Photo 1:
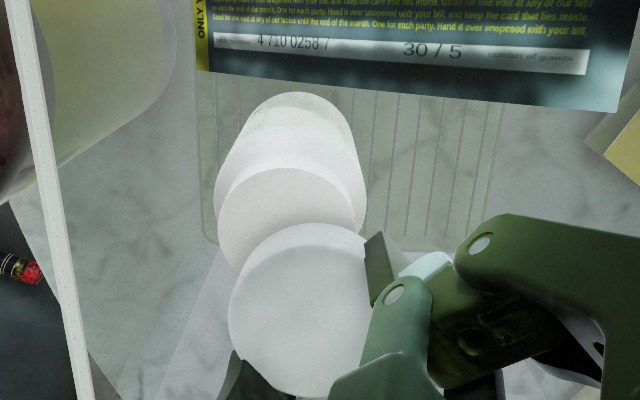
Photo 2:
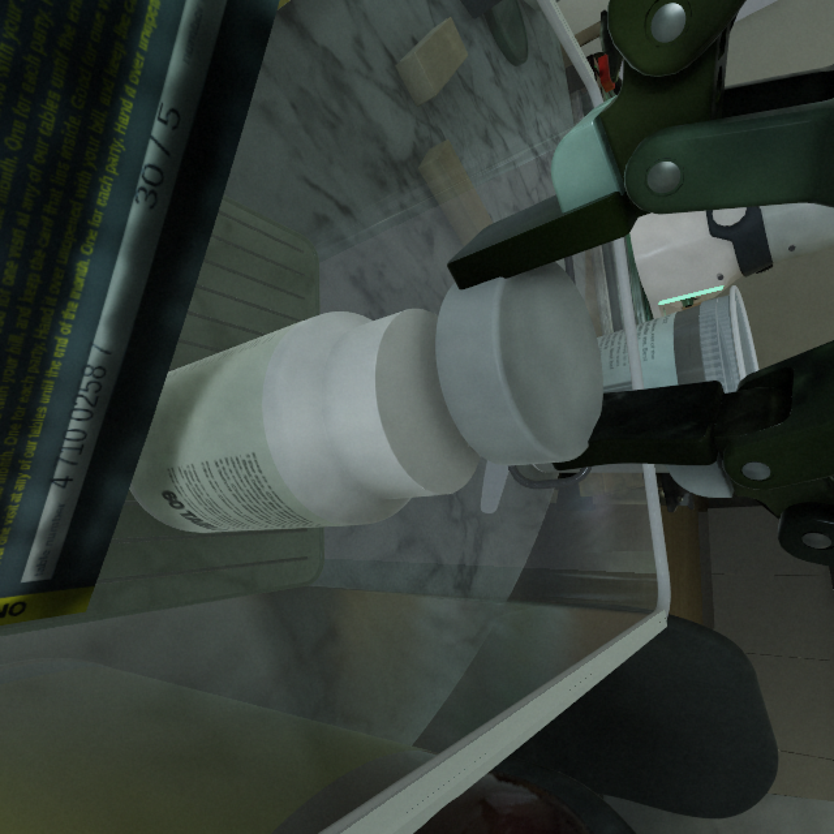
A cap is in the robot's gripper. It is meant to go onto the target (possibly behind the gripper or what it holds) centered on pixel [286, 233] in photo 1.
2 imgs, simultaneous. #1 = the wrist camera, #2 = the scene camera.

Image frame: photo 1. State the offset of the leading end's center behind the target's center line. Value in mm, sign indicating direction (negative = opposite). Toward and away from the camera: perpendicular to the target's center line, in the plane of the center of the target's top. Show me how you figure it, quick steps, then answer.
Photo 1: leading end at (316, 297), target at (286, 233)
Photo 2: leading end at (499, 368), target at (437, 400)
Let g be the gap along the axis, d the offset away from photo 1's camera, and s the offset to the right in photo 1
s ≈ 9.7 mm
In photo 1 it looks 17.9 mm out along the axis: 0.45 g + 0.89 d - 0.07 s = 17.9
In photo 2 it looks 16.0 mm out along the axis: 0.84 g + 0.52 d + 0.15 s = 16.0
Solving: g = 6.4 mm, d = 17.6 mm
So: +17.6

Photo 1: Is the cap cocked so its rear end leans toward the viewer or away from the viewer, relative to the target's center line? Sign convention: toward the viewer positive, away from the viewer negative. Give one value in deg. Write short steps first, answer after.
Leading end at (316, 297)
10 mm back along its center line: (314, 314)
If it were straight, that would be at (316, 318)
The difference has a component of 3.4 px toward the viewer
At about 3.01 px/mm, that's 3.4 / 3.01 = 1.1 mm
Its rear end leans asin(1.1 / 10) = 6° that way, so its leading end points away from the viewer
So: +6

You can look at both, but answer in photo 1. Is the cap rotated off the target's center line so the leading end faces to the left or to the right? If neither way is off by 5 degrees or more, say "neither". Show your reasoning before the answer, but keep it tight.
Leading end at (316, 297)
10 mm back along its center line: (314, 314)
If it were straight, that would be at (316, 318)
The difference has a component of 1.6 px to the left
At about 3.6 px/mm, that's 1.6 / 3.6 = 0.4 mm
Its rear end leans asin(0.4 / 10) = 2° that way, so its leading end points to the right
So: neither

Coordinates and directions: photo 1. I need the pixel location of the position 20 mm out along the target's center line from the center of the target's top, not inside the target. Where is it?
(282, 268)

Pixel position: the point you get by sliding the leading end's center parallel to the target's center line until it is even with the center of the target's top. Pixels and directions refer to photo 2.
(476, 373)

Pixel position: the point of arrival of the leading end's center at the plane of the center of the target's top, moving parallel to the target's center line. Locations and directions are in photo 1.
(316, 286)

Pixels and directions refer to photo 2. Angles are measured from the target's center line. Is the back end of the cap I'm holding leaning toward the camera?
Yes.

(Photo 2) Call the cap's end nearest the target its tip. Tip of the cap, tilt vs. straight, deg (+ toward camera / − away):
-7°
